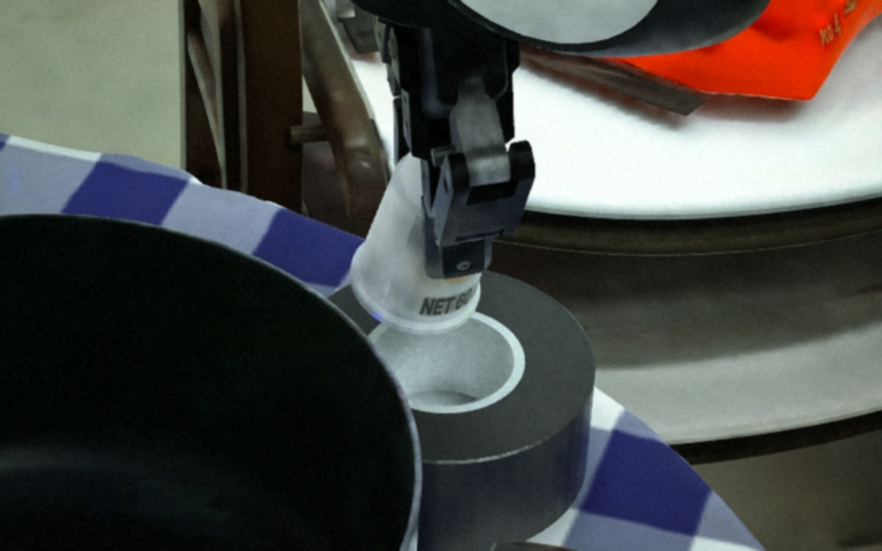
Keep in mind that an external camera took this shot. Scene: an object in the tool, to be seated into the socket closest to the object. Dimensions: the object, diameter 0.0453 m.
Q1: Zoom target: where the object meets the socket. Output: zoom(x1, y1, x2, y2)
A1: zoom(190, 100, 580, 490)
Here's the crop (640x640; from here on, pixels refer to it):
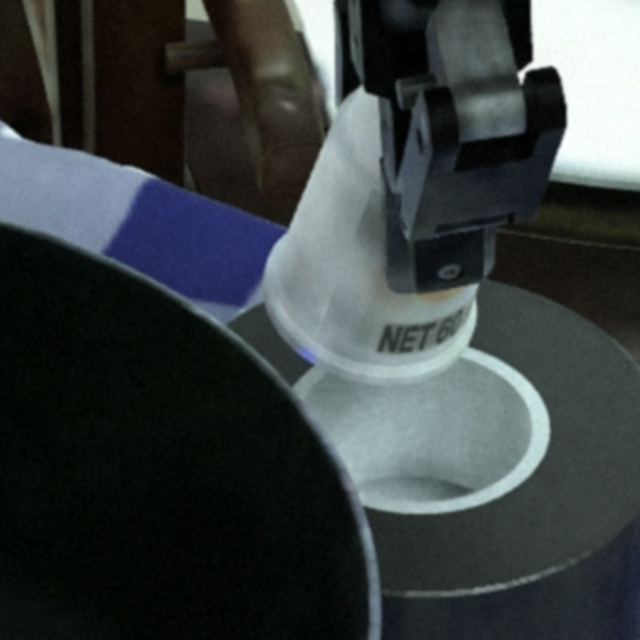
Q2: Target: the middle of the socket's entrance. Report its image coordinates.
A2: [415, 424]
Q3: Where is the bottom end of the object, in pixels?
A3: [367, 303]
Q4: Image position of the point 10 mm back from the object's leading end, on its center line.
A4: [378, 272]
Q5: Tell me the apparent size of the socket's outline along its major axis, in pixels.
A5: 234 px
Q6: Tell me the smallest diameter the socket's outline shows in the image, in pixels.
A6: 151 px
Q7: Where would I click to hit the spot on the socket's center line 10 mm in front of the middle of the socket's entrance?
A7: [416, 387]
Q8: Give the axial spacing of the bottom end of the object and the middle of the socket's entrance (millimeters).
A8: 28.2 mm
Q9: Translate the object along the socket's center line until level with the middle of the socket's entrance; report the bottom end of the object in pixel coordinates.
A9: [364, 406]
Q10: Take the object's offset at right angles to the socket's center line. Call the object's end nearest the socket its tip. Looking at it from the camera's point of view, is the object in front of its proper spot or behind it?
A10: behind
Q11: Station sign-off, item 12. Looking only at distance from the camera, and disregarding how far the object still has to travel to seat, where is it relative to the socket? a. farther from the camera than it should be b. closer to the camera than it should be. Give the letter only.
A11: a
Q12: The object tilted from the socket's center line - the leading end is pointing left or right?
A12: Left
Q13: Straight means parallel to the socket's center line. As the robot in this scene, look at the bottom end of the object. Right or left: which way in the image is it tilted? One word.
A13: left
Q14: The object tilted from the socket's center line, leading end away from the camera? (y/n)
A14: Yes
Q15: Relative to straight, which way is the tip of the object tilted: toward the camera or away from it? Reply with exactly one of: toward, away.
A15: away
